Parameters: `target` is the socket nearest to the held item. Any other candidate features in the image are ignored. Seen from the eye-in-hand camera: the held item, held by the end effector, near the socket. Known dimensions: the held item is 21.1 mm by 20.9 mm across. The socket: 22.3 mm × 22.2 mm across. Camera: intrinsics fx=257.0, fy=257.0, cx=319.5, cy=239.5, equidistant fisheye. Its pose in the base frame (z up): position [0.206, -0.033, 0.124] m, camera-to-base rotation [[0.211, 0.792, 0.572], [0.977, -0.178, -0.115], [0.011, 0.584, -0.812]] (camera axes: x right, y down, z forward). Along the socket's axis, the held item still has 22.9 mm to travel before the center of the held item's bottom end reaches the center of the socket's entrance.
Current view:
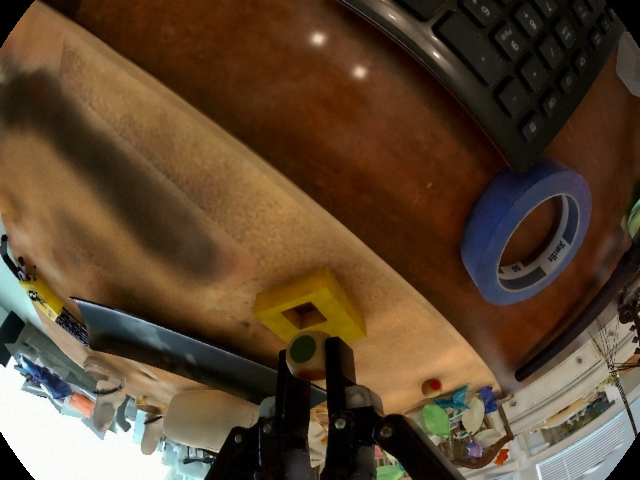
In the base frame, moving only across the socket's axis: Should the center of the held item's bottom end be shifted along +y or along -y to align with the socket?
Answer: -y
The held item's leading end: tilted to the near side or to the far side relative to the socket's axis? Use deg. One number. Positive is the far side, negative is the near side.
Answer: -4.4
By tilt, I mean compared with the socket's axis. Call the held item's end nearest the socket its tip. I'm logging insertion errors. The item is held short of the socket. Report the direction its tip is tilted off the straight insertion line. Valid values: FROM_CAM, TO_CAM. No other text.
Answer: TO_CAM
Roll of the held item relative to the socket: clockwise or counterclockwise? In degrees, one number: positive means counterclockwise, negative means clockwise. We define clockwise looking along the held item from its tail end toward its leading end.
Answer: -1.3
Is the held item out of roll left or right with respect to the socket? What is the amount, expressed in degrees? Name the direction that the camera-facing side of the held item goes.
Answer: Right, 1.3 deg
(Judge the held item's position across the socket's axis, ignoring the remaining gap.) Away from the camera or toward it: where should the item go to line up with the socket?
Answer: Away from it
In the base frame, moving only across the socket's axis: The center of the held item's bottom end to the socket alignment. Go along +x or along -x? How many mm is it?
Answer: +x, 8.8 mm
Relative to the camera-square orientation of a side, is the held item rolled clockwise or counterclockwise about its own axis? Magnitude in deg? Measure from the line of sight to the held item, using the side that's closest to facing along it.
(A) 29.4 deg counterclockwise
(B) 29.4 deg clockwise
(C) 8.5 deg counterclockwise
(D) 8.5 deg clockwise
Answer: A
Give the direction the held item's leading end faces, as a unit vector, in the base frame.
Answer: [-0.07, 0.02, -1.00]
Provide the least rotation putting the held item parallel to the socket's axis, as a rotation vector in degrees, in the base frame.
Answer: [-1, -4, 0]
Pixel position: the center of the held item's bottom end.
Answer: (313, 338)
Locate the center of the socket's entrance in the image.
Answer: (304, 316)
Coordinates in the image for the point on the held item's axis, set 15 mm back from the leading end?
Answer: (313, 364)
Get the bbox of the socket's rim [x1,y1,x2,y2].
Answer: [279, 301, 328, 330]
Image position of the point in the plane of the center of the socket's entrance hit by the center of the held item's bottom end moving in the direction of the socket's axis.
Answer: (313, 306)
